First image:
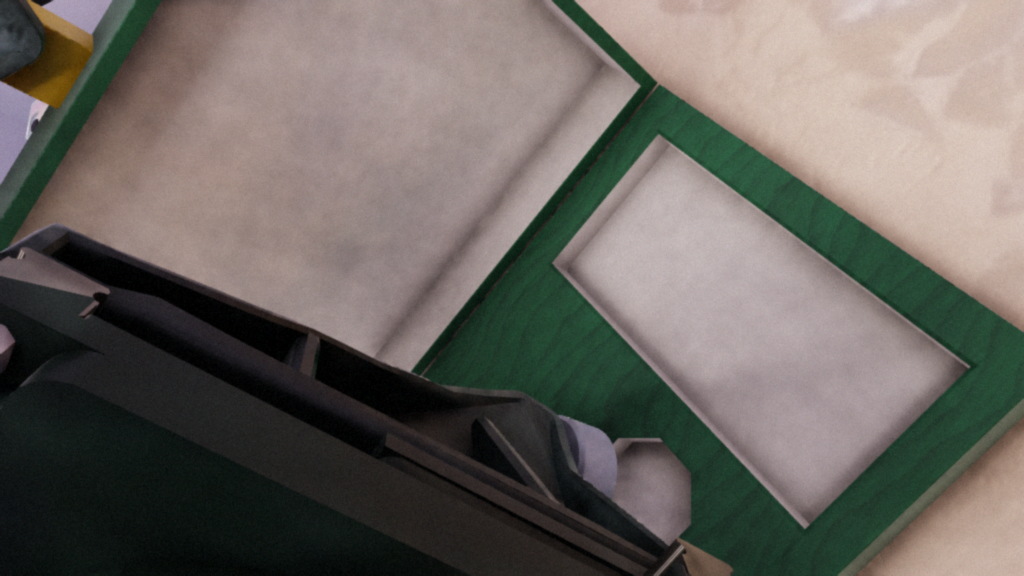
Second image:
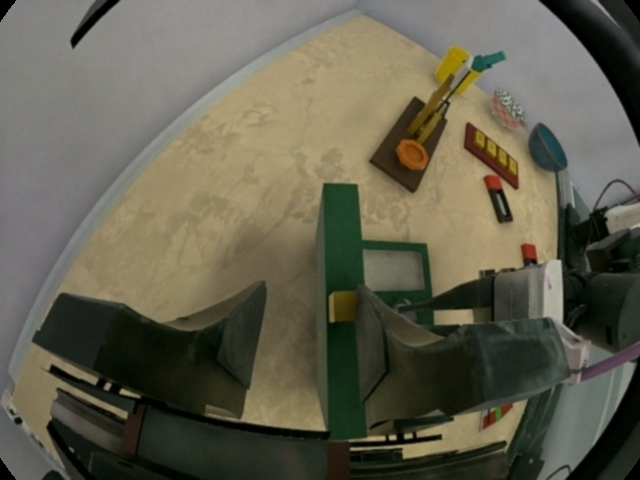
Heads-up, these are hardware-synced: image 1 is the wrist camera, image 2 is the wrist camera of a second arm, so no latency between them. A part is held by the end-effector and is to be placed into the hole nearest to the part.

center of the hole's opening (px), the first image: (635,495)
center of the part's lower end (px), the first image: (581,478)
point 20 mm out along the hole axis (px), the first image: (595,490)
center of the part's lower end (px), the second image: (403,315)
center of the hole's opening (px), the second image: (404,311)
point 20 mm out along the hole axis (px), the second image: (413,310)
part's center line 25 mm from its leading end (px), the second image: (409,316)
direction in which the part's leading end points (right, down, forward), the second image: [0.06, 0.22, 0.97]
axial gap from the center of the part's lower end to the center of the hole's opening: 11.6 mm
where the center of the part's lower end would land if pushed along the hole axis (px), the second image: (398,315)
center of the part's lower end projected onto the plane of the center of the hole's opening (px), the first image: (605,482)
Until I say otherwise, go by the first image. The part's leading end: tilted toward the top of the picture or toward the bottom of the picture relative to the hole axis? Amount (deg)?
down, 7°
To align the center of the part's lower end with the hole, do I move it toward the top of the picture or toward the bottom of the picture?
down
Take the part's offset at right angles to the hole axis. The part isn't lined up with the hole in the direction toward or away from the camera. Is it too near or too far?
Too far
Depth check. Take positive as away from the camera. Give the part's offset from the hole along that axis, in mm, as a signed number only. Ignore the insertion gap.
+9.2
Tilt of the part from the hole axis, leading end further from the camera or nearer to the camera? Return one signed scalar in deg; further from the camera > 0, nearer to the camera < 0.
-16
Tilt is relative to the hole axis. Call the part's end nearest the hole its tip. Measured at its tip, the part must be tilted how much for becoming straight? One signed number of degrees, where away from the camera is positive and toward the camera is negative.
+16°
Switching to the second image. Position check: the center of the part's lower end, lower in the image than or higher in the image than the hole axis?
lower
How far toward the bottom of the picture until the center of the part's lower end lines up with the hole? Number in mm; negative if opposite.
-3.8
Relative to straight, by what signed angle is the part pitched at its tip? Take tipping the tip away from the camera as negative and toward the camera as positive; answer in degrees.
-17°
